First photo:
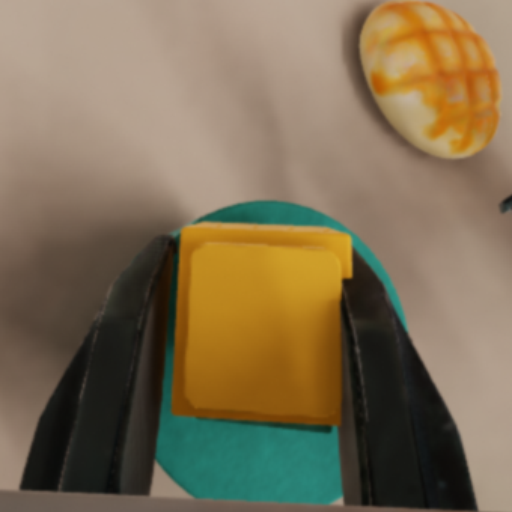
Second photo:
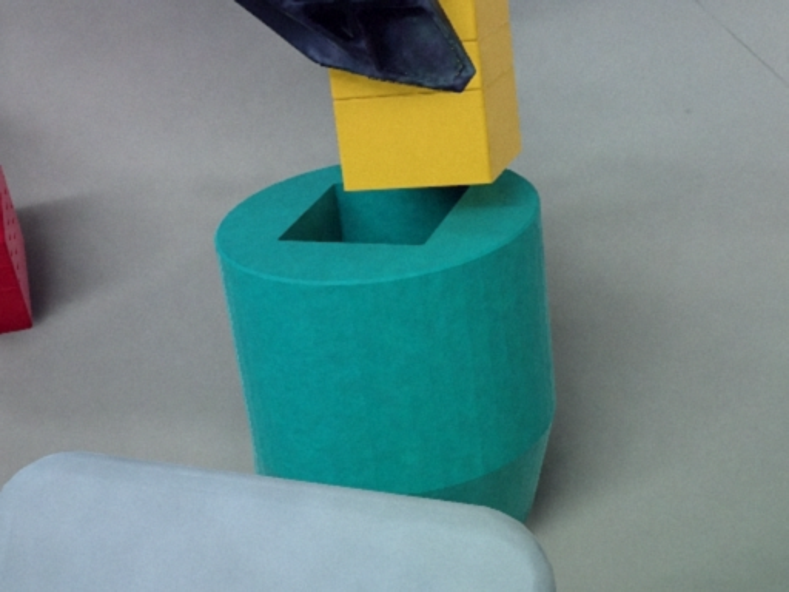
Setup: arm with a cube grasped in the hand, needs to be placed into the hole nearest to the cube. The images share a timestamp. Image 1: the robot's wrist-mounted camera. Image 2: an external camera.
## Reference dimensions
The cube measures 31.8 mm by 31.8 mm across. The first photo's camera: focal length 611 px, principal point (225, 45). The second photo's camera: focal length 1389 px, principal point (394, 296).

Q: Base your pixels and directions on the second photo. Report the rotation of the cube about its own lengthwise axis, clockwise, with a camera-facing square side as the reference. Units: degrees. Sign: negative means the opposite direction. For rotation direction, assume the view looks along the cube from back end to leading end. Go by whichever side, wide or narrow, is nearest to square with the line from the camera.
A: 16
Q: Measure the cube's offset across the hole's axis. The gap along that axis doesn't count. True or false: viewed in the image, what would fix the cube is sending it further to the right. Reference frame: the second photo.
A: False
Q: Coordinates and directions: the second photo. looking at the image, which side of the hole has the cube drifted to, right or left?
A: right
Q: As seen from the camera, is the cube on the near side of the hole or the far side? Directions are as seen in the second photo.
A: near
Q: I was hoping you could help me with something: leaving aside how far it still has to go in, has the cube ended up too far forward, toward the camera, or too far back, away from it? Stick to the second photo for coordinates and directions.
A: forward
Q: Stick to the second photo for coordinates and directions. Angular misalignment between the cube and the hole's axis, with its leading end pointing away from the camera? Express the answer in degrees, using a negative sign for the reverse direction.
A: -8
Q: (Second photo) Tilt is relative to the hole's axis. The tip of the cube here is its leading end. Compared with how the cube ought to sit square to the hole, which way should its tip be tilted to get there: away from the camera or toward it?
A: Away from the camera
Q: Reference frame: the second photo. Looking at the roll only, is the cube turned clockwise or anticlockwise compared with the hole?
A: Anticlockwise
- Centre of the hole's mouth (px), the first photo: (270, 349)
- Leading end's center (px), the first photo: (262, 293)
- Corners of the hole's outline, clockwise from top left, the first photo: (211, 270), (340, 285), (331, 433), (194, 418)
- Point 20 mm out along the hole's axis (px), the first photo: (284, 367)
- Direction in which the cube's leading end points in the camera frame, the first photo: [0.06, 0.25, 0.97]
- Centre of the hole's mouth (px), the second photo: (376, 212)
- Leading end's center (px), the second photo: (435, 170)
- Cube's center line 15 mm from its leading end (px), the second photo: (428, 101)
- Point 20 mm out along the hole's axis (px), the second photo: (364, 125)
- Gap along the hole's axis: 8 mm
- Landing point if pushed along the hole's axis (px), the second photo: (439, 205)
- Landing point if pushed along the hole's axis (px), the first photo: (258, 290)
